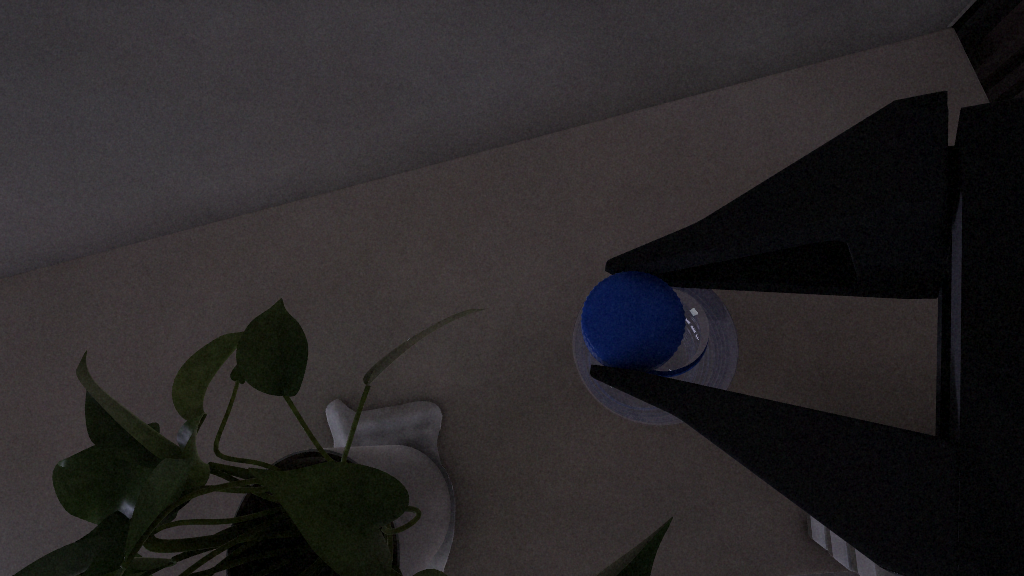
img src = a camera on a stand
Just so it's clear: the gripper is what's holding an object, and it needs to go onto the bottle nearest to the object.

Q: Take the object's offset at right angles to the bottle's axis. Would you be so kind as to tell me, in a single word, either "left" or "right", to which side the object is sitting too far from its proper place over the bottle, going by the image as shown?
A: left
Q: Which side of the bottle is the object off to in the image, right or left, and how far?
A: Left, 10.5 mm
